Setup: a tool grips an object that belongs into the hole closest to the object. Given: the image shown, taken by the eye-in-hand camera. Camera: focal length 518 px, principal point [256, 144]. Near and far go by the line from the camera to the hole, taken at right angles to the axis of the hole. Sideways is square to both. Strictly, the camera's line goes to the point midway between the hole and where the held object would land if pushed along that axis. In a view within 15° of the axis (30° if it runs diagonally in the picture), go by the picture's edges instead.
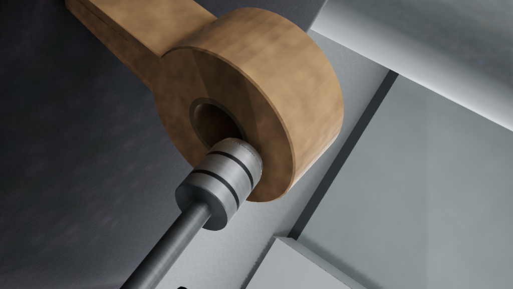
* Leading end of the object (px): [240, 158]
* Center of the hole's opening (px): [218, 130]
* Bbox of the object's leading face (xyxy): [217, 136, 264, 178]
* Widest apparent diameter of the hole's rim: 64 px
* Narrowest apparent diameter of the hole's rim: 35 px
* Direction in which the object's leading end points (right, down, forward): [0.45, -0.58, 0.68]
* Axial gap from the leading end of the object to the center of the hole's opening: 3 mm
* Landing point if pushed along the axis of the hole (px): [245, 153]
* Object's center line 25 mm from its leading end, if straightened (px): [187, 207]
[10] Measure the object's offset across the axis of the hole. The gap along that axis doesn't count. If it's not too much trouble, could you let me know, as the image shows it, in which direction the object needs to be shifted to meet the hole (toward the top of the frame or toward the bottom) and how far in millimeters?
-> Toward the top of the frame, 11 mm
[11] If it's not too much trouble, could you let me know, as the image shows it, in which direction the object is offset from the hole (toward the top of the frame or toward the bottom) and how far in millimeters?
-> Toward the bottom of the frame, 11 mm
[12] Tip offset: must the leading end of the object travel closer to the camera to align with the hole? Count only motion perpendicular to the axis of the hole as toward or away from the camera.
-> No
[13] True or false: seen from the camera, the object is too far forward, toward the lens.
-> True
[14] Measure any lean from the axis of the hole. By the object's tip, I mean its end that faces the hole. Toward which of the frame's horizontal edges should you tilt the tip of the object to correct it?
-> Toward the bottom edge
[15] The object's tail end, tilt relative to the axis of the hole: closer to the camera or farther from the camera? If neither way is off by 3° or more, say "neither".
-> Closer
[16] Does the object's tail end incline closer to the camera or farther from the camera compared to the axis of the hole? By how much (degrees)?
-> 8° closer
